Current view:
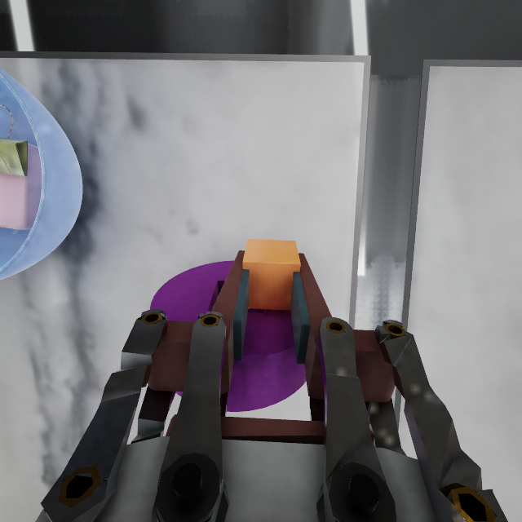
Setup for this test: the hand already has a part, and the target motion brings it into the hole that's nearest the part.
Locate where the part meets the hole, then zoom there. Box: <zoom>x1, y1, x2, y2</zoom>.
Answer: <zoom>180, 190, 380, 390</zoom>
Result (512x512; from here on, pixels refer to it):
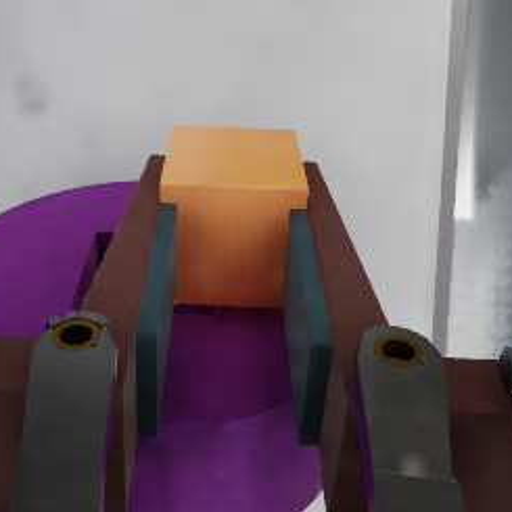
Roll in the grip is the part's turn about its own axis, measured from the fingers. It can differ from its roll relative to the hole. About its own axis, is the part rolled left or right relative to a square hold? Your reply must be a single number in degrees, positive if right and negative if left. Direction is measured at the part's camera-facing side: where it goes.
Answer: 0.0
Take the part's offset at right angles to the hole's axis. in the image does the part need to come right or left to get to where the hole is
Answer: left
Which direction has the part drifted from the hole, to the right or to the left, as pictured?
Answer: It has drifted to the right.
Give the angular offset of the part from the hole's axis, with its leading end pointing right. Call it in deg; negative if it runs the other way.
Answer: 0.1
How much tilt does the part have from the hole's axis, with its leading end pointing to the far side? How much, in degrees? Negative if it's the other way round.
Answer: 0.7
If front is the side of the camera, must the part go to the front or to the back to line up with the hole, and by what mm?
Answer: To the back, 1.3 mm.
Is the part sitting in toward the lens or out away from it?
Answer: in
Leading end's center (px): [228, 266]
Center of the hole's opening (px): [150, 269]
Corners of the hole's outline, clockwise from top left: [95, 232], [217, 236], [216, 315], [70, 309]
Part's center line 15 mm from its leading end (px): [231, 206]
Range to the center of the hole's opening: 15.8 cm
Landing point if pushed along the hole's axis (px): [227, 274]
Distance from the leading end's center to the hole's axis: 17.2 mm
